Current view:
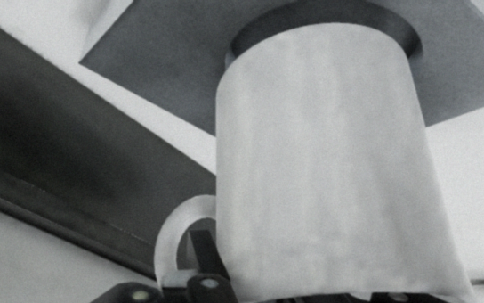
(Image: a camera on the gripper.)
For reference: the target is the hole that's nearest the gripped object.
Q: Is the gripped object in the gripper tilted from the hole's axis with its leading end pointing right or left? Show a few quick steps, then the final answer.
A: Leading end at (305,79)
50 mm back along its center line: (322,212)
If it were straight, that would be at (292,208)
The difference has a component of 30.0 px right
At about 3.31 px/mm, that's 30.0 / 3.31 = 9.1 mm
Its tail end leans asin(9.1 / 50) = 10° that way, so its leading end points left
Answer: Left

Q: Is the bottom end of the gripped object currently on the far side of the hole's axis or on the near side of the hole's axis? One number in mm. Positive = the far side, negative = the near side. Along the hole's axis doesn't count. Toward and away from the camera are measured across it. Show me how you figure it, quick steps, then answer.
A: Leading end at (305,79), hole at (317,69)
Gap along the axis ≈ 8.2 mm
Pushed straight in, it lands at (307,61)
Its miss has a component of 8.6 px to the near side
Scale that way ≈ 1.83 px/mm
Offset = 8.6 / 1.83 = 4.7 mm
Answer: -4.7

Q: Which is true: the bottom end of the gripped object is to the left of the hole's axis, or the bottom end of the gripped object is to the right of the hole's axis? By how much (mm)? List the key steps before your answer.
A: Leading end at (305,79), hole at (317,69)
Gap along the axis ≈ 8.2 mm
Pushed straight in, it lands at (307,61)
Its miss has a component of 10.6 px left
Scale that way ≈ 2.9 px/mm
Offset = 10.6 / 2.9 = 3.7 mm
Answer: Left, 3.7 mm

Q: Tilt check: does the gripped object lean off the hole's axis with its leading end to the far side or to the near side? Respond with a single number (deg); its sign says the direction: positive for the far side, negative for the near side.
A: -3

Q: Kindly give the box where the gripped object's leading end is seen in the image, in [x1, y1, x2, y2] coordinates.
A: [220, 19, 399, 123]

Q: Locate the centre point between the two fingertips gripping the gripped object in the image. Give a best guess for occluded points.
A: (227,256)

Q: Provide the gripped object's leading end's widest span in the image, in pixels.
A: 182 px

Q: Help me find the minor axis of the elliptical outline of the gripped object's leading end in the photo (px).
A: 98 px

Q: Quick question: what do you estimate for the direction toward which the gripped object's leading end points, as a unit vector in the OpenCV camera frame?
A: [0.01, -0.94, 0.35]

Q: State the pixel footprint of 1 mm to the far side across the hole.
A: 1.8

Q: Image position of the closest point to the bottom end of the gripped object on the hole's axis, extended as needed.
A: (315,88)

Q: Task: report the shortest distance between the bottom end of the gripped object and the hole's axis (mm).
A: 6.0 mm
